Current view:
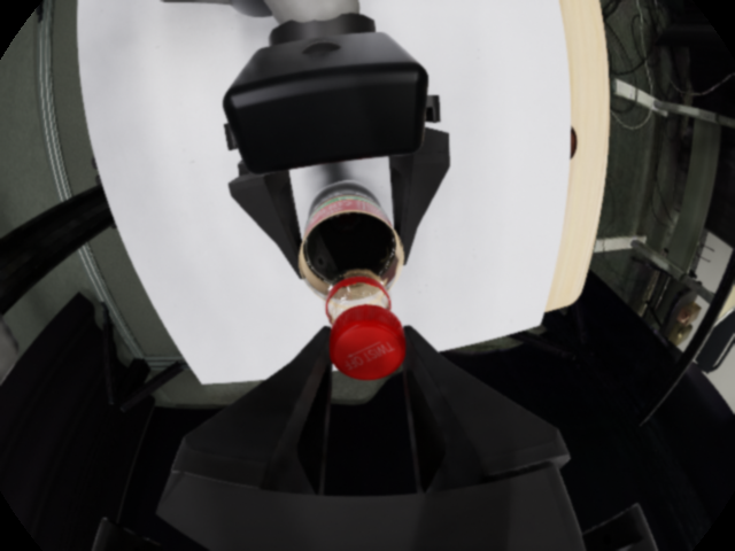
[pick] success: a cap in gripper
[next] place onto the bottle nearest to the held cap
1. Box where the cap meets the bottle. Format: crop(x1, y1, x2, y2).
crop(310, 260, 440, 390)
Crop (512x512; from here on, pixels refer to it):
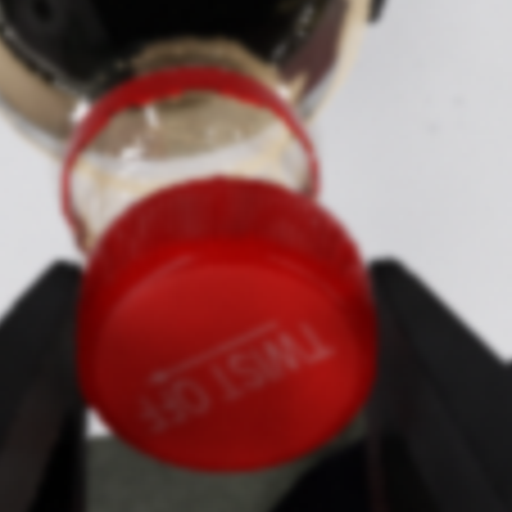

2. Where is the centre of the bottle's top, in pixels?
(201, 259)

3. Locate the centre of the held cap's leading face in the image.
(225, 297)

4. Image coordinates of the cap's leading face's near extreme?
(207, 173)

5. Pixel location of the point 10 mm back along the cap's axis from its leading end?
(226, 356)

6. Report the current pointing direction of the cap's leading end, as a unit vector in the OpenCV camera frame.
[-0.02, -0.40, 0.92]

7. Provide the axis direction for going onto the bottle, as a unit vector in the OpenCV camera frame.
[-0.11, -0.50, 0.86]

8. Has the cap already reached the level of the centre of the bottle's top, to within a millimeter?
no

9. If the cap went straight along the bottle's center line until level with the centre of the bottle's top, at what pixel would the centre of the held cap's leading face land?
(218, 257)

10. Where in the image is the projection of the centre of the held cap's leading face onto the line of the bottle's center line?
(207, 299)

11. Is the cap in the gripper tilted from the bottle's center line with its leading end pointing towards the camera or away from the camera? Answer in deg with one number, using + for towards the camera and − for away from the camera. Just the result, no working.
-6.9

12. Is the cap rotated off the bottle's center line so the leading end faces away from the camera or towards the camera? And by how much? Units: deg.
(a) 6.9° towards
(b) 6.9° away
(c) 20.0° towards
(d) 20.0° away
b
